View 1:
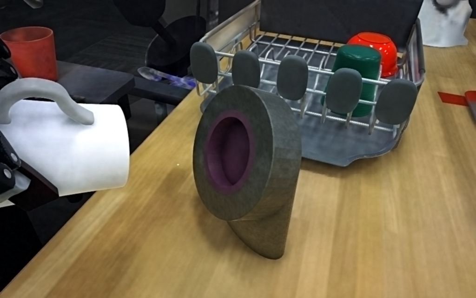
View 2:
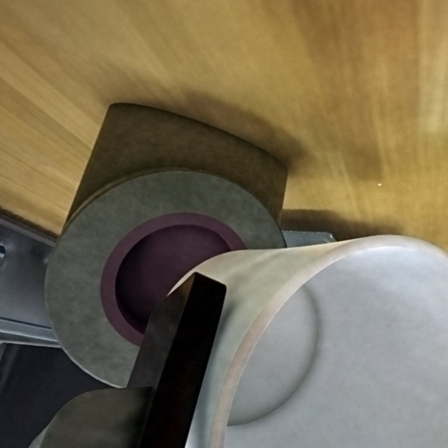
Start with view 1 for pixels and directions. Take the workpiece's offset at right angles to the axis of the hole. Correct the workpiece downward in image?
No

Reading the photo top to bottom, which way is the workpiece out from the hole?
Toward the bottom

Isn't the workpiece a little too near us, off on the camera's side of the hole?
No

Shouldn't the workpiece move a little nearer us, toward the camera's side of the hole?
Yes

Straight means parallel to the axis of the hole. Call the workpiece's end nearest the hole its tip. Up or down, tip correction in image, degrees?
Down 9°

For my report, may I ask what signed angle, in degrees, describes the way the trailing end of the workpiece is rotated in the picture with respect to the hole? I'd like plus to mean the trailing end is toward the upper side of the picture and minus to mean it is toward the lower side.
-9°

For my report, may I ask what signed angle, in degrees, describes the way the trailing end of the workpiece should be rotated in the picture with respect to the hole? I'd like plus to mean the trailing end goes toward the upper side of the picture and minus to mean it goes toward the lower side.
+9°

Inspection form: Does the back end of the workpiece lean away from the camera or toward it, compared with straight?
The back end leans 6° away from the camera.
